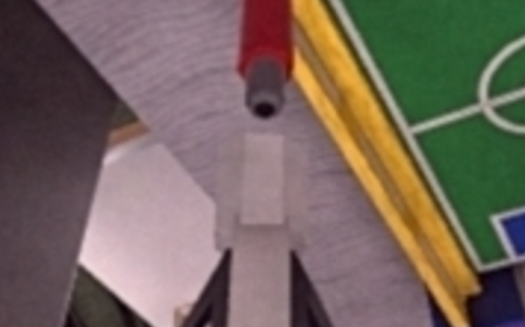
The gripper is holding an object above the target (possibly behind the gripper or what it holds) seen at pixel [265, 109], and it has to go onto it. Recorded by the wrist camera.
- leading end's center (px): [263, 155]
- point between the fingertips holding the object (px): [260, 253]
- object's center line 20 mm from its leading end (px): [260, 256]
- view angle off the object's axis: 59°
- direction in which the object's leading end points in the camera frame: [0.05, -0.83, 0.56]
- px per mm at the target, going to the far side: 3.6
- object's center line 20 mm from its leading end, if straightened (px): [261, 241]
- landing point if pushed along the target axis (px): [264, 96]
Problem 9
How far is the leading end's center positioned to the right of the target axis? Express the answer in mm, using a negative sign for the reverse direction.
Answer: -0.2
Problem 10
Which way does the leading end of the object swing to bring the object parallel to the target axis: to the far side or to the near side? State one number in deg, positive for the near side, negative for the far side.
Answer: -14
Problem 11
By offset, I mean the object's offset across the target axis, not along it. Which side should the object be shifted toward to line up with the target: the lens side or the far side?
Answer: the far side
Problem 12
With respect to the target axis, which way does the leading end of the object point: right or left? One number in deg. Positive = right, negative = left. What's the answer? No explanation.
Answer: 0
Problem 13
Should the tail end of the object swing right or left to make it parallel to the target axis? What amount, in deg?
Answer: 0°
